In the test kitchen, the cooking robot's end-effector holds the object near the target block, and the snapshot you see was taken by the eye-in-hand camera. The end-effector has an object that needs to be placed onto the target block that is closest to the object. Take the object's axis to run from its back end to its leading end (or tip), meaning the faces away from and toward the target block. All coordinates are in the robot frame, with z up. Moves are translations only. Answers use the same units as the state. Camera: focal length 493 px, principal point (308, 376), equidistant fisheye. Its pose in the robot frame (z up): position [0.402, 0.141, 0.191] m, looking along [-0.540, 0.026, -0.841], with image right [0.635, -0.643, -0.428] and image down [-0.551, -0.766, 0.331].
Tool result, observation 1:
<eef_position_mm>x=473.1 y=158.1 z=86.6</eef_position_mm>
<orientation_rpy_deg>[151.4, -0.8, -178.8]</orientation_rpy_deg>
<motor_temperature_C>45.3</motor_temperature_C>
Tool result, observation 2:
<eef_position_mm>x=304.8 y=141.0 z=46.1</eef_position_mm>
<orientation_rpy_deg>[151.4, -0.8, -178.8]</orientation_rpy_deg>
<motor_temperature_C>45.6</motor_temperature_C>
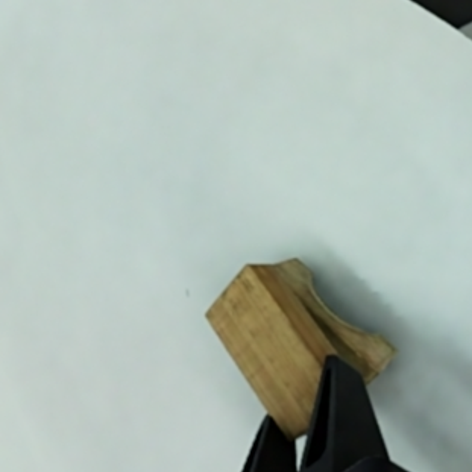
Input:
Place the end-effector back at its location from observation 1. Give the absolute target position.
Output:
x=473.1 y=158.1 z=86.6
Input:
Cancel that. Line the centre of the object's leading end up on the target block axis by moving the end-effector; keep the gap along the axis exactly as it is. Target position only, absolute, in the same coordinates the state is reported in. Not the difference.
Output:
x=304.6 y=140.8 z=46.1
